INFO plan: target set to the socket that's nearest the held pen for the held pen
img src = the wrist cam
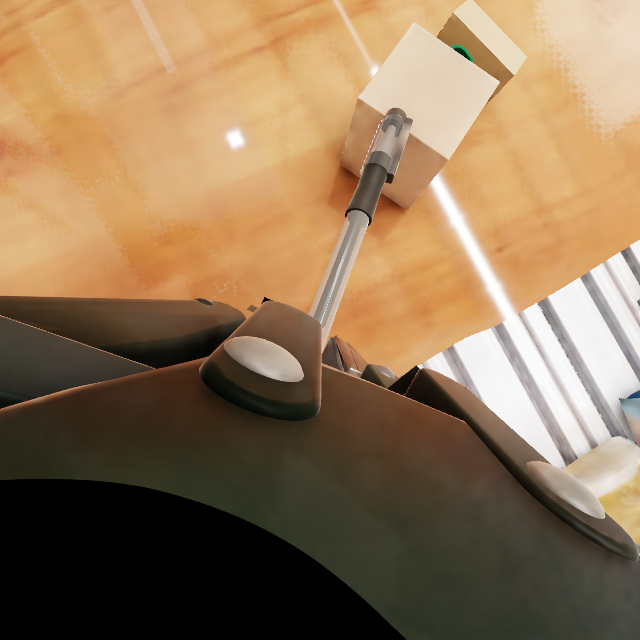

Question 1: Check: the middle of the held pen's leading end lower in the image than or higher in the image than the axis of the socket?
Higher

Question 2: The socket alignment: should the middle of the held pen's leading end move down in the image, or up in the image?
Down

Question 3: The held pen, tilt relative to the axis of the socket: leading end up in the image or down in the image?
Up
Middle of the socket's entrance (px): (457, 61)
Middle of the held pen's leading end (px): (398, 118)
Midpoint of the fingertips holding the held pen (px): (305, 348)
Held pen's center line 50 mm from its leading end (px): (371, 191)
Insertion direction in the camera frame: [0.52, -0.70, 0.49]
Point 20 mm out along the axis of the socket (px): (446, 72)
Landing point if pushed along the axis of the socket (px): (465, 48)
